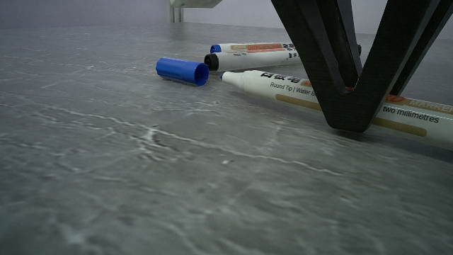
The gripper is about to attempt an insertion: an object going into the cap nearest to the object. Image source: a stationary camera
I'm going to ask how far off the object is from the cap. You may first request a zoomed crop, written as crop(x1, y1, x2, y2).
crop(160, 10, 290, 140)
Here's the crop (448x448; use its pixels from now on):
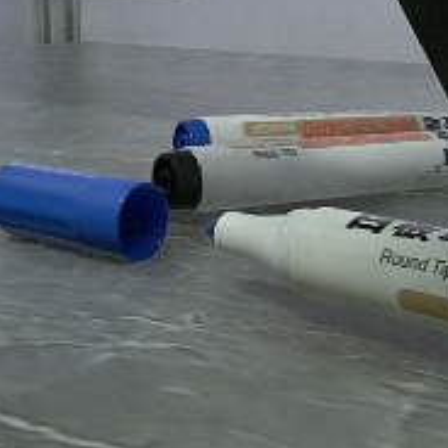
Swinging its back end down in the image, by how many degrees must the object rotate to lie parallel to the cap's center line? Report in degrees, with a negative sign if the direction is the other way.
-1
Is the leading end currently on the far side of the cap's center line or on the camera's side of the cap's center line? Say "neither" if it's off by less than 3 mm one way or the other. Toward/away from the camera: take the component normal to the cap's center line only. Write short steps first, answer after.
Leading end at (207, 228), cap at (143, 222)
Gap along the axis ≈ 17.3 mm
Pushed straight in, it lands at (128, 213)
Its miss has a component of 16.7 px towards the camera
Scale that way ≈ 3.74 px/mm
Offset = 16.7 / 3.74 = 4.5 mm
Answer: Camera's side
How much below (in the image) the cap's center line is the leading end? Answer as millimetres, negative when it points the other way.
-1.1
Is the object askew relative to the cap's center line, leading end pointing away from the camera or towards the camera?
Away
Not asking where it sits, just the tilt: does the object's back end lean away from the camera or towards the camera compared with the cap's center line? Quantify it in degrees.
8° towards
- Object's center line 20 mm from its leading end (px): (299, 248)
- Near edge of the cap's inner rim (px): (120, 218)
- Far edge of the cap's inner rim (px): (165, 226)
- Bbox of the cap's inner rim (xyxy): [120, 187, 165, 256]
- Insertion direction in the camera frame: [-0.80, -0.24, 0.54]
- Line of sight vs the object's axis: 45°
